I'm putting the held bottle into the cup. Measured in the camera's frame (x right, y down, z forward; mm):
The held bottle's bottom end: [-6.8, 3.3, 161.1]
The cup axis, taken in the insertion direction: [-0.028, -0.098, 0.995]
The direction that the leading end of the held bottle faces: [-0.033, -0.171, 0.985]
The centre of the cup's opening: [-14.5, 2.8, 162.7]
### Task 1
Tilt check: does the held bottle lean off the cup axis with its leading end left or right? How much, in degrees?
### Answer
0.3° left
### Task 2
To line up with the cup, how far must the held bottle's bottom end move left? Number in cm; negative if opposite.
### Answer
0.77
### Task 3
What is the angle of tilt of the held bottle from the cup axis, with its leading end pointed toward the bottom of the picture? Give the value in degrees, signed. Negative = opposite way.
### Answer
-4.2
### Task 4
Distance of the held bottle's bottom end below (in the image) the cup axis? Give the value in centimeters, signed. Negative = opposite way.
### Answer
0.03
